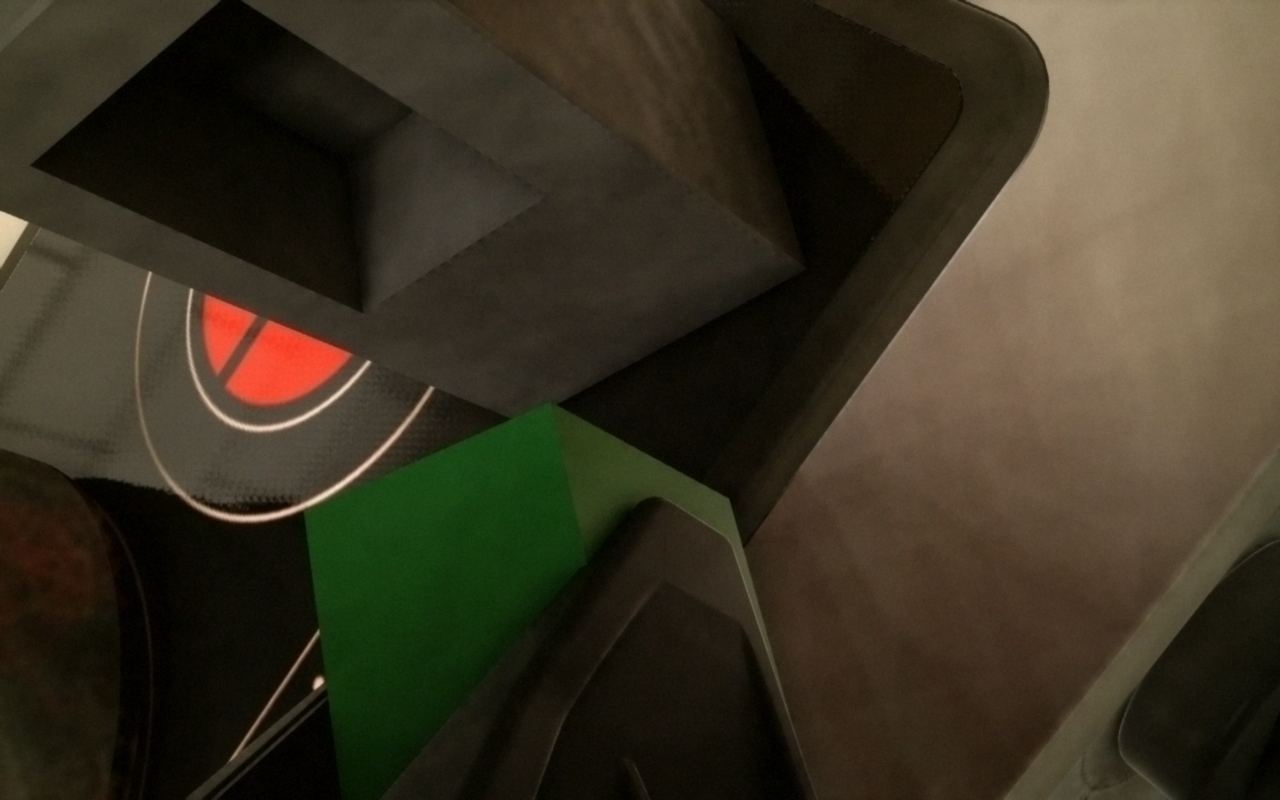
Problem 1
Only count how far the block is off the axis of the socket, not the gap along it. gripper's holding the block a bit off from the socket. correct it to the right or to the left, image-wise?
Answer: to the left
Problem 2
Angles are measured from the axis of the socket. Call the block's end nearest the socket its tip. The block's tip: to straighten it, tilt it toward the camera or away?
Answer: Away, by 3°.
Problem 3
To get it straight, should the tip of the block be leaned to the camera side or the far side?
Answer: Lean it 3° to the far side.
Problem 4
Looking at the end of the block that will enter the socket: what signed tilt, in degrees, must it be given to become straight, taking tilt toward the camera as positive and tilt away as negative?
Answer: -3°
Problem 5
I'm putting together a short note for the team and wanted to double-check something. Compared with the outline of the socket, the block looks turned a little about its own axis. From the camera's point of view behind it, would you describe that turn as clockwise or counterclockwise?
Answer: Clockwise
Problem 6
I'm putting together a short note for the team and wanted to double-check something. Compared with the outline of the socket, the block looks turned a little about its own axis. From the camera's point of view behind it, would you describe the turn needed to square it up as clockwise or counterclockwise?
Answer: Counterclockwise
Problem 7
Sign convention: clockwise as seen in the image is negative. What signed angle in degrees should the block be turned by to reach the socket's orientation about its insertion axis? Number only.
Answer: 8
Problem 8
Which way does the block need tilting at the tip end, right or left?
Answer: Right
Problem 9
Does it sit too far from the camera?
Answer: Yes.
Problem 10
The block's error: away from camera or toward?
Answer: Away from the camera.
